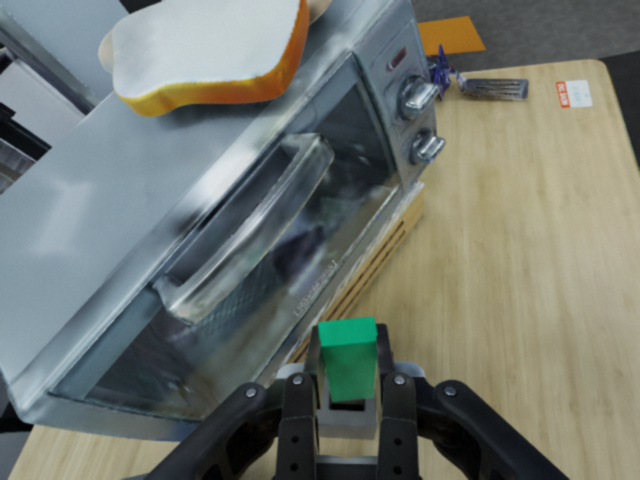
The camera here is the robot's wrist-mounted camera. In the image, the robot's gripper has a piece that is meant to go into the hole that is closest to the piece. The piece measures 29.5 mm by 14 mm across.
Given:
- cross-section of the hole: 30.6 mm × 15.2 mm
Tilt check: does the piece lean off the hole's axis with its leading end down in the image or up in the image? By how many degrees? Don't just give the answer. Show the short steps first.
Leading end at (351, 389)
50 mm back along its center line: (349, 362)
If it were straight, that would be at (352, 362)
The difference has a component of 0.6 px up in the image
At about 1.67 px/mm, that's 0.6 / 1.67 = 0.4 mm
Its back end leans asin(0.4 / 50) = 0° that way
=> 0°
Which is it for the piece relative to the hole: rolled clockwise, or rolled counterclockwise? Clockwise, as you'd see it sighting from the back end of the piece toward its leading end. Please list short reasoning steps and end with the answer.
Across its leading end, its midline runs from (331, 391) to (372, 387)
Matched to the hole, that would run from (331, 389) to (372, 390)
So it's rolled about 7° counterclockwise
=> Counterclockwise
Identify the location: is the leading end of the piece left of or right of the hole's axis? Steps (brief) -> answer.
Leading end at (351, 389), hole at (346, 400)
Gap along the axis ≈ 49.8 mm
Pushed straight in, it lands at (351, 409)
Its miss has a component of 3.9 px right
Scale that way ≈ 1.21 px/mm
Offset = 3.9 / 1.21 = 3.2 mm
=> Right
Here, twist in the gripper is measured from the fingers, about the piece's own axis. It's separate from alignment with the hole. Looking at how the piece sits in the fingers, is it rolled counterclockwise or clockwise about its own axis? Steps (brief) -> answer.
Across its leading end, its midline runs from (331, 391) to (372, 387)
Square in the fingers, that would run from (331, 389) to (372, 390)
So it's rolled about 6° counterclockwise
=> Counterclockwise
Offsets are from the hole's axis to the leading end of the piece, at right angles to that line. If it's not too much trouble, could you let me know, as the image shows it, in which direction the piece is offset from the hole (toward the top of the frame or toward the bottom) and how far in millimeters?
Toward the bottom of the frame, 6.7 mm
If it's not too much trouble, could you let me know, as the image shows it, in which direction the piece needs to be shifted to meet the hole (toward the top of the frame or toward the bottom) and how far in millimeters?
Toward the top of the frame, 6.7 mm
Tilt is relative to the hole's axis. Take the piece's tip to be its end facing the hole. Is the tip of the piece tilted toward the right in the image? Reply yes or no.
yes
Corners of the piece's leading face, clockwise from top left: (330, 381), (370, 377), (374, 398), (331, 402)
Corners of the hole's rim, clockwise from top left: (329, 390), (365, 391), (365, 411), (328, 409)
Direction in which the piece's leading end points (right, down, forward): [0.09, 0.67, 0.74]
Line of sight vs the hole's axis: 16°
